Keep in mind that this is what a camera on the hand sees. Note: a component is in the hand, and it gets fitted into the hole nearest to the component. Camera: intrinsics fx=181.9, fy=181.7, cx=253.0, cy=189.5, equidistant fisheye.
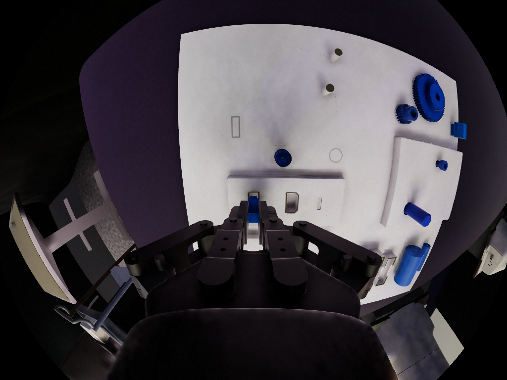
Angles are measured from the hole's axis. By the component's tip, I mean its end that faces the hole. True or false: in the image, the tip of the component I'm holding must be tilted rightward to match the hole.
True
